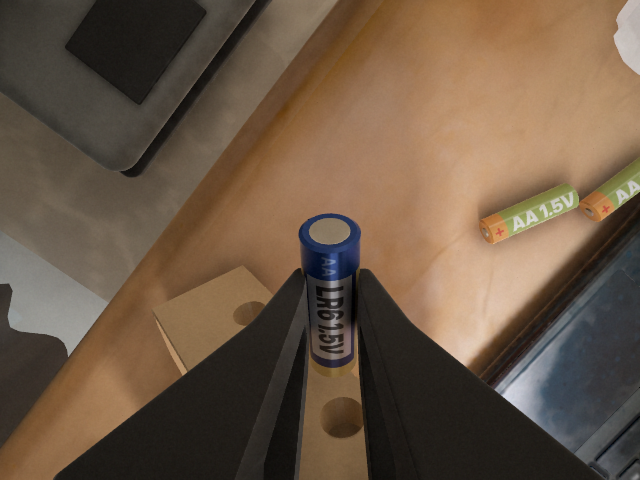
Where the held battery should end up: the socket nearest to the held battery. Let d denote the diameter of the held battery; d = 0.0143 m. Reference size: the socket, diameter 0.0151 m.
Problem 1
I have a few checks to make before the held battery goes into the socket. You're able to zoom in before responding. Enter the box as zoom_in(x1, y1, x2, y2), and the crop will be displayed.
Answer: zoom_in(240, 130, 550, 440)
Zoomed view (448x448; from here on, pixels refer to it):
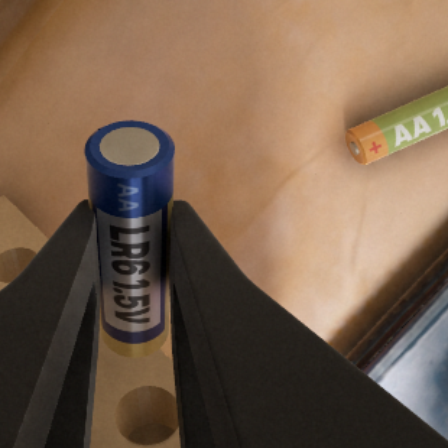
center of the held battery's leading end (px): [134, 330]
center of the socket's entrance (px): [147, 414]
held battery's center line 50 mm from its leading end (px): [129, 147]
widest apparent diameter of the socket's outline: 66 px
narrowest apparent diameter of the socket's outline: 59 px
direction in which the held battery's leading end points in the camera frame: [0.04, 0.76, 0.65]
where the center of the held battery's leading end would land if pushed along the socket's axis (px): [145, 403]
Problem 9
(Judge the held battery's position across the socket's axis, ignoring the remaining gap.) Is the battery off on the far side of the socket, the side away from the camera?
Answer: Yes
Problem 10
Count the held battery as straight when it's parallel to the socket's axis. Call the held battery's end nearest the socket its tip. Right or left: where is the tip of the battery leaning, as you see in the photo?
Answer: left
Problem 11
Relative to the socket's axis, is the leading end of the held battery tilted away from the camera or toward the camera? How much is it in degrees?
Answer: away, 7°
